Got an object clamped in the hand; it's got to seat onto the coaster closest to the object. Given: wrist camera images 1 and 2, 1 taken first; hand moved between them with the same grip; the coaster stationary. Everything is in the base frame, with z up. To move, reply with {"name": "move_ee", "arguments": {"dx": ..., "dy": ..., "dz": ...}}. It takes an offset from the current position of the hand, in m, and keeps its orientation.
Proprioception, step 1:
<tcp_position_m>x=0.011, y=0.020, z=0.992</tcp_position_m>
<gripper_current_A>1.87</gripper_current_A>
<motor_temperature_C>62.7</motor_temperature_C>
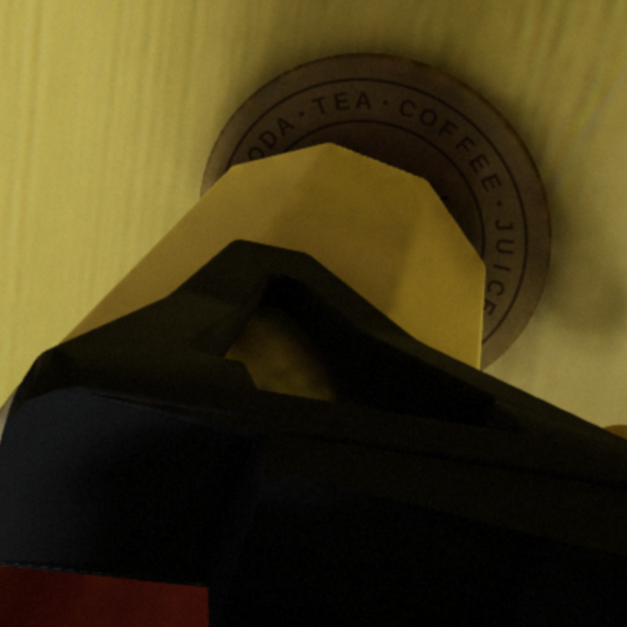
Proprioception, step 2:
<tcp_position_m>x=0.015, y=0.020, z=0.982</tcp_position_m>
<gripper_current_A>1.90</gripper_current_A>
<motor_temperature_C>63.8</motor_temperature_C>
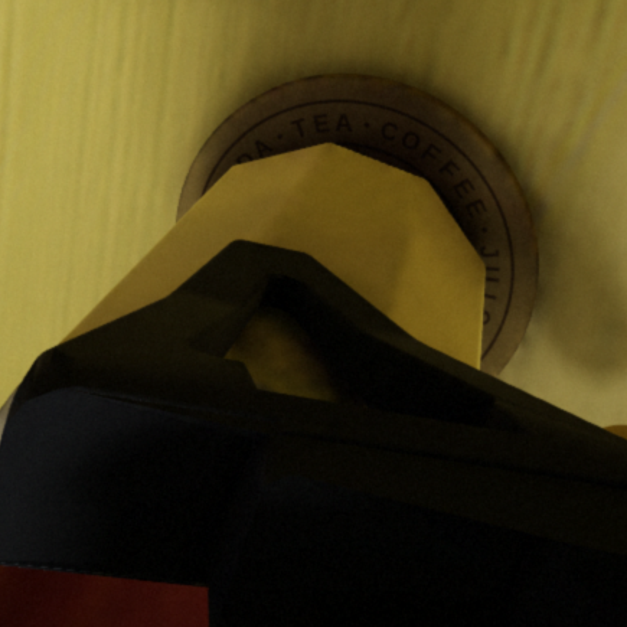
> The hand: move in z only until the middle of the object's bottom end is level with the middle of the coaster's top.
{"name": "move_ee", "arguments": {"dx": 0.000, "dy": 0.000, "dz": -0.009}}
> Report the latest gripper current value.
1.90 A
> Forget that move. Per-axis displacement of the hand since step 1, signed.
x=0.004, y=0.000, z=-0.010
